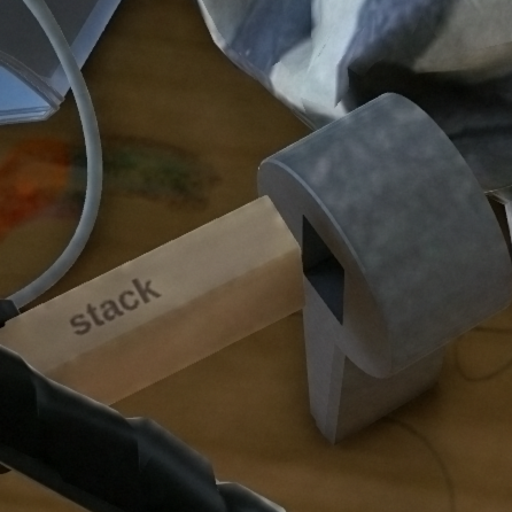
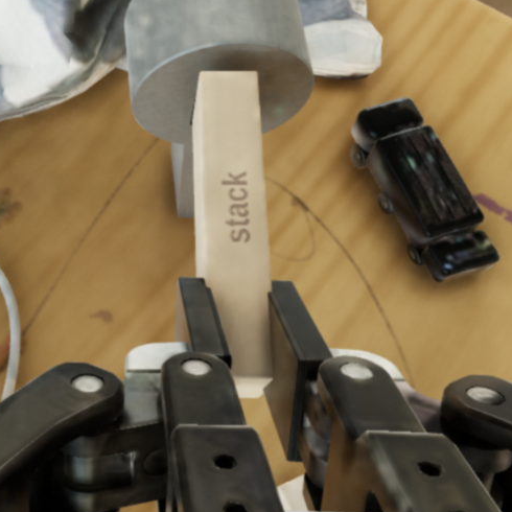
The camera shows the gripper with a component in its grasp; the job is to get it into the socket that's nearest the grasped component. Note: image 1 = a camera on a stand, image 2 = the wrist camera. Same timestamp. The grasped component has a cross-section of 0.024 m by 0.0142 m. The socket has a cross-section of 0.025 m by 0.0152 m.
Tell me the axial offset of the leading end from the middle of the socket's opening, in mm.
6.9

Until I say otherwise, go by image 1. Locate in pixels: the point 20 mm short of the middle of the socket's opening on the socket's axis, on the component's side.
(238, 319)

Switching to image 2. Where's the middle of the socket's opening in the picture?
(221, 100)

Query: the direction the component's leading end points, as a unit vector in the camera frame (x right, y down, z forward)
[0.03, -0.92, 0.39]

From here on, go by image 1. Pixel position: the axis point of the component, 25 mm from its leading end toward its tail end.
(174, 306)

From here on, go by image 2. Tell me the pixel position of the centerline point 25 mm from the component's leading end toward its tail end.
(226, 182)

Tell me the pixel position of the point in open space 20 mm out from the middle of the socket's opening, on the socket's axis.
(230, 162)

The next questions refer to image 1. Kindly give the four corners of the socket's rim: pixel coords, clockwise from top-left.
(302, 212), (344, 269), (342, 327), (302, 272)

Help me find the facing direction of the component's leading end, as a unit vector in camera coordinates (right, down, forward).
[0.87, -0.44, 0.24]

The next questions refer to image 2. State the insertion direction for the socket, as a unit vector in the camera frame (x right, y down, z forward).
[-0.04, -0.90, 0.43]

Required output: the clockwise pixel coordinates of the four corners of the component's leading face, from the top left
(199, 69), (257, 69), (243, 120), (192, 119)

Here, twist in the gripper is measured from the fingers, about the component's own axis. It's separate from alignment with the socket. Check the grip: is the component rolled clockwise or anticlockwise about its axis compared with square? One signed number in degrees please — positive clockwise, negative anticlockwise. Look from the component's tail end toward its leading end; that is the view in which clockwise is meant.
-2

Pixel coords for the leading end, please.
(222, 96)

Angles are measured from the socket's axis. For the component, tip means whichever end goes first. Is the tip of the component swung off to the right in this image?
Yes.

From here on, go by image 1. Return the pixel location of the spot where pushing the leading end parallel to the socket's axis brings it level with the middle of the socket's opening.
(317, 234)

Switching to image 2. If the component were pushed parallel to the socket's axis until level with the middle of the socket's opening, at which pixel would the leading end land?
(219, 74)

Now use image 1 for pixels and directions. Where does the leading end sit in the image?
(287, 250)

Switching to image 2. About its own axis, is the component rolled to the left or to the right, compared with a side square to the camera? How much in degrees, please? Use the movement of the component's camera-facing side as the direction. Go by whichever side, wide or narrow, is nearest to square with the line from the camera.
8° right

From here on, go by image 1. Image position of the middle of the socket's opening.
(322, 270)

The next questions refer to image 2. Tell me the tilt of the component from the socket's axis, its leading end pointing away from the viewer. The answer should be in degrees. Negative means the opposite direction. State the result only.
-1

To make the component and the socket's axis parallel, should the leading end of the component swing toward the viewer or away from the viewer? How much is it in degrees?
1° away

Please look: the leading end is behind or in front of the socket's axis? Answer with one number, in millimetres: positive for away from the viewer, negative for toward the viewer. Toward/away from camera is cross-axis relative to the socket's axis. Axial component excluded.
-12.2

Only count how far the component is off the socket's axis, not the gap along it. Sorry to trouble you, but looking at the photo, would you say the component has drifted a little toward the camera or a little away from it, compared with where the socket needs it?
toward
